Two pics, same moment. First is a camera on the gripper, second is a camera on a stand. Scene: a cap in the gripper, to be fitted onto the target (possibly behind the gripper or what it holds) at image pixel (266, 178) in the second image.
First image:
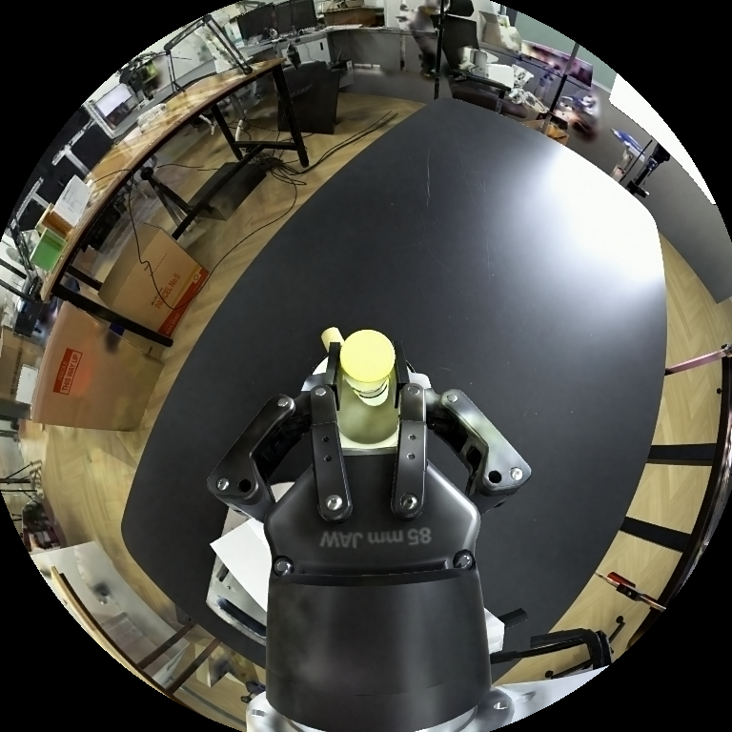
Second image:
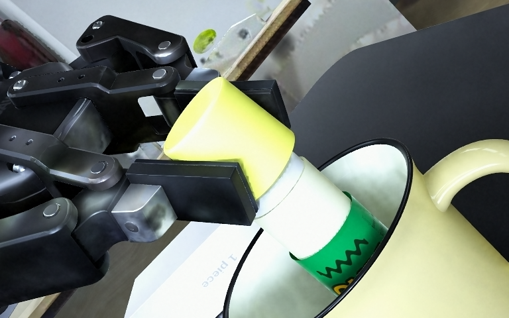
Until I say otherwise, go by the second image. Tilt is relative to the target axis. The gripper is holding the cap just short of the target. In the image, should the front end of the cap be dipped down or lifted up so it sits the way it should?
down
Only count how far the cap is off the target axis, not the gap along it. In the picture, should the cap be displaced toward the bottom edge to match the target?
Yes
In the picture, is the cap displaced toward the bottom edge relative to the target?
No
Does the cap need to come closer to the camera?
No.
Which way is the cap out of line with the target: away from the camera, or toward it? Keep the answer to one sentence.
It is out of line toward the camera.
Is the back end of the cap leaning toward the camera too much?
Yes
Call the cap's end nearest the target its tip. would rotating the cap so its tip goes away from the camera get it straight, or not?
no
